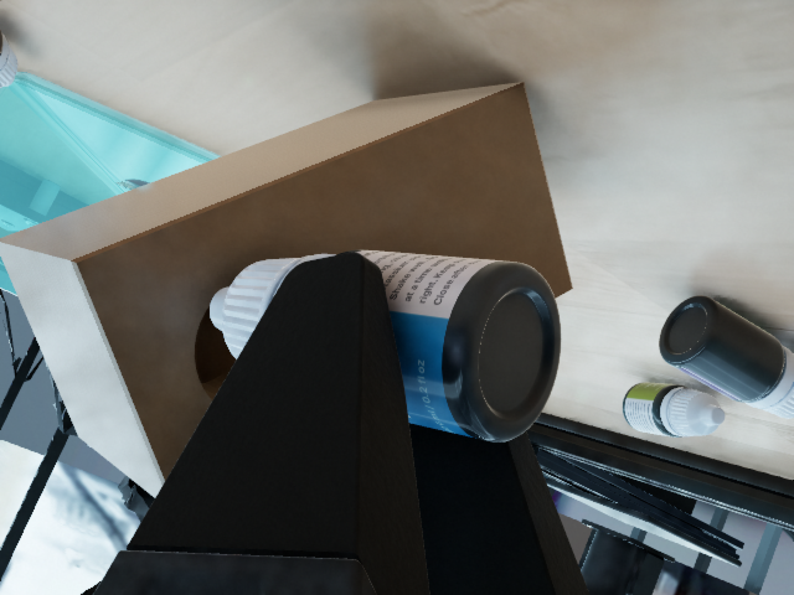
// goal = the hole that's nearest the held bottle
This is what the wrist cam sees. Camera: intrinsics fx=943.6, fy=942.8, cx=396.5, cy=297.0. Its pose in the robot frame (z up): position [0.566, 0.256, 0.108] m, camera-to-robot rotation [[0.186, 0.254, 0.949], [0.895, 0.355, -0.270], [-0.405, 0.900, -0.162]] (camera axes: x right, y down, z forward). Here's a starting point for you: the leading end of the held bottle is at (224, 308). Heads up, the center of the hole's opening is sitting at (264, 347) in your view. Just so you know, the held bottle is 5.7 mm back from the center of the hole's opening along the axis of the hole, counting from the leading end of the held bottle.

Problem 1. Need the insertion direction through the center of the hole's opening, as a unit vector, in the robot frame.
[0.65, -0.76, 0.00]
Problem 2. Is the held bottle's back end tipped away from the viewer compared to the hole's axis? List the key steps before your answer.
Leading end at (224, 308)
30 mm back along its center line: (393, 334)
If it were straight, that would be at (337, 340)
The difference has a component of 56.7 px away from the viewer
At about 7.49 px/mm, that's 56.7 / 7.49 = 7.6 mm
Its back end leans asin(7.6 / 30) = 15° that way, so its leading end points toward the viewer
So: yes
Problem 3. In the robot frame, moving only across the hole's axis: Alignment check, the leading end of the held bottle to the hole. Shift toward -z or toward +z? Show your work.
Move toward the bottom of the picture ≈ 3.5 mm, along [0.11, 0.10, 0.99]
Move away from the viewer ≈ 10.5 mm, along [0.75, 0.64, -0.15]
z: 3.5 × 0.99 + 10.5 × -0.15 = 1.9 mm
So: +z
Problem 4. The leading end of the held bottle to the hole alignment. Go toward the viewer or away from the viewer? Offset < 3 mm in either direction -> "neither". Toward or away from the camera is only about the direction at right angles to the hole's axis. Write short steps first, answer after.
Leading end at (224, 308), hole at (264, 347)
Gap along the axis ≈ 5.7 mm
Pushed straight in, it lands at (207, 304)
Its miss has a component of 67.1 px toward the viewer
Scale that way ≈ 6.38 px/mm
Offset = 67.1 / 6.38 = 10.5 mm
So: away
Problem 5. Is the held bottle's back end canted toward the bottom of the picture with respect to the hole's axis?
no
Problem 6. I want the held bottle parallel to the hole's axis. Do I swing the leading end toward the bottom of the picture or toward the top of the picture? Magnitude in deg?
up, 5°
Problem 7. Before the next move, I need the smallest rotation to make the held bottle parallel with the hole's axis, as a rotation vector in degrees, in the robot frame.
[5, 5, 14]
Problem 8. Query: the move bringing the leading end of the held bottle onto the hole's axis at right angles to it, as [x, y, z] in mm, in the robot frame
[8.3, 7.1, 1.9]
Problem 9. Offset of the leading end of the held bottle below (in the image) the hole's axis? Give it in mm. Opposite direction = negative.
-3.5
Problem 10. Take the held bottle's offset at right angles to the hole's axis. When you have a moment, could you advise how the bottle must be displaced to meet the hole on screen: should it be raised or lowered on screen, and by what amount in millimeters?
Lowered, 3.5 mm
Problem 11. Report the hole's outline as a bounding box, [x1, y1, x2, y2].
[195, 274, 328, 419]
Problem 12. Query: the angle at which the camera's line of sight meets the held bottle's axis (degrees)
40°
